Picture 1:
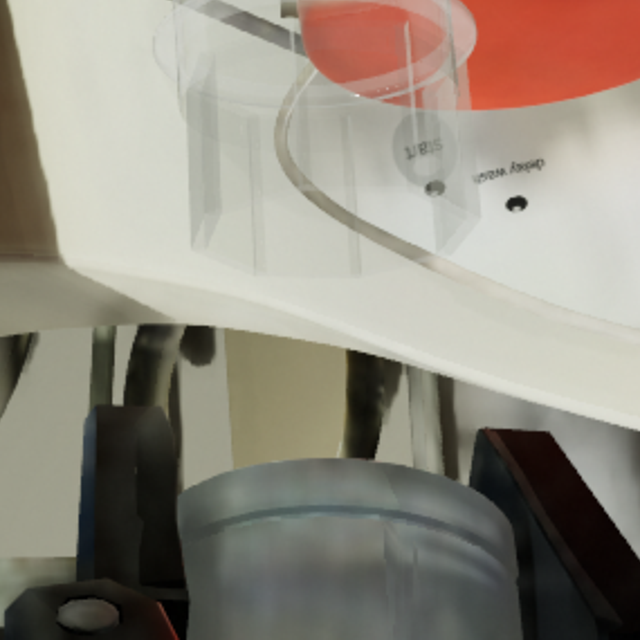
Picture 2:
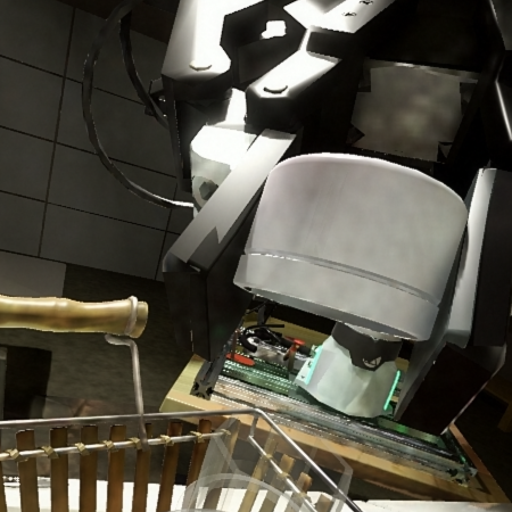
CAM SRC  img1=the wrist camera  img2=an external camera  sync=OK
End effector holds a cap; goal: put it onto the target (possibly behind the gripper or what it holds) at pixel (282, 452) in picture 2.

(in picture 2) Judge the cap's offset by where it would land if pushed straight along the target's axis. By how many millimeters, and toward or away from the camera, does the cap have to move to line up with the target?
2.8 mm away from the camera.
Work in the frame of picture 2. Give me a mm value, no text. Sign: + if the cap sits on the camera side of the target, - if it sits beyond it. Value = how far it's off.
2.8
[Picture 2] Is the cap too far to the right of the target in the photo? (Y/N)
N
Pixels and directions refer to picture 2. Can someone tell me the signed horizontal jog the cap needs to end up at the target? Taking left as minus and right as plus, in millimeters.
+1.4 mm
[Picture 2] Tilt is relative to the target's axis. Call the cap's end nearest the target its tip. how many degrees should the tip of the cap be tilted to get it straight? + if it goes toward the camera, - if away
-15°
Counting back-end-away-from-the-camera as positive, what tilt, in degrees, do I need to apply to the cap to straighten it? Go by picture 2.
-15 degrees
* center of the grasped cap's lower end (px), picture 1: (330, 540)
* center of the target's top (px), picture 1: (331, 235)
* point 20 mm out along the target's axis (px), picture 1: (345, 451)
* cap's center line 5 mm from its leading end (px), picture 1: (333, 594)
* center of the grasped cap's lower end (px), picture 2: (325, 312)
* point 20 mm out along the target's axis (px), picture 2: (320, 352)
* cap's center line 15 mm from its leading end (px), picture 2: (355, 219)
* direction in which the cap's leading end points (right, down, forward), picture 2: [-0.30, 0.95, 0.04]
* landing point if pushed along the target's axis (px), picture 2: (272, 456)
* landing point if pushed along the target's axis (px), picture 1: (312, 245)
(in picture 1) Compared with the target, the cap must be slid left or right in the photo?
Right
